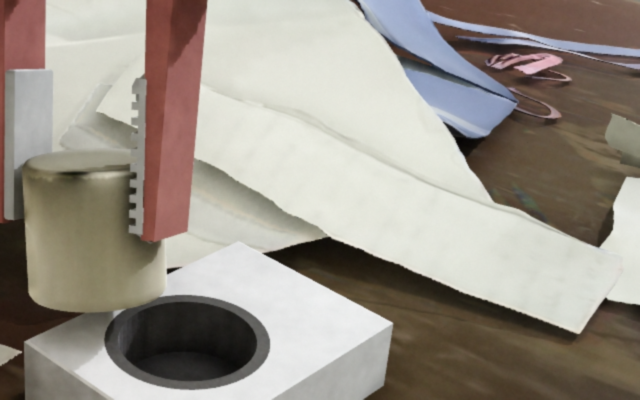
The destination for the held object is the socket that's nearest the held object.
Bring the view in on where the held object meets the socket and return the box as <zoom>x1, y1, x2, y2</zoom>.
<zoom>0, 20, 380, 400</zoom>
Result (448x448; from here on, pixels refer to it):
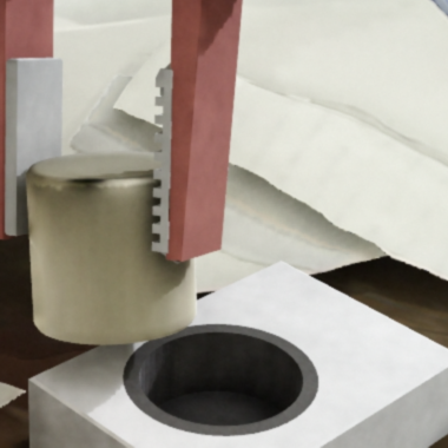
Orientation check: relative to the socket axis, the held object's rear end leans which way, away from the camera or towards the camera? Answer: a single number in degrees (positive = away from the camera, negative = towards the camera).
14
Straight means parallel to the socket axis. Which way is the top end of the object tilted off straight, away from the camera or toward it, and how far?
Away from the camera, 14 degrees
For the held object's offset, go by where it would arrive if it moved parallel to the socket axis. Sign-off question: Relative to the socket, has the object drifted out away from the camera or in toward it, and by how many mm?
Out away from the camera, 9 mm
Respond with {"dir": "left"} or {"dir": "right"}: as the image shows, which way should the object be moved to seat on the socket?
{"dir": "right"}
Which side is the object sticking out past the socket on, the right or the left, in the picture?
left
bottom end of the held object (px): [116, 321]
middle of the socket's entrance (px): [221, 376]
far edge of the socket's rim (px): [220, 332]
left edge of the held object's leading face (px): [34, 323]
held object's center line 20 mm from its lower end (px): [113, 239]
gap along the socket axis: 9 mm
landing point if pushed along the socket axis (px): [115, 353]
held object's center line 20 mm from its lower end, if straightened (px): [117, 247]
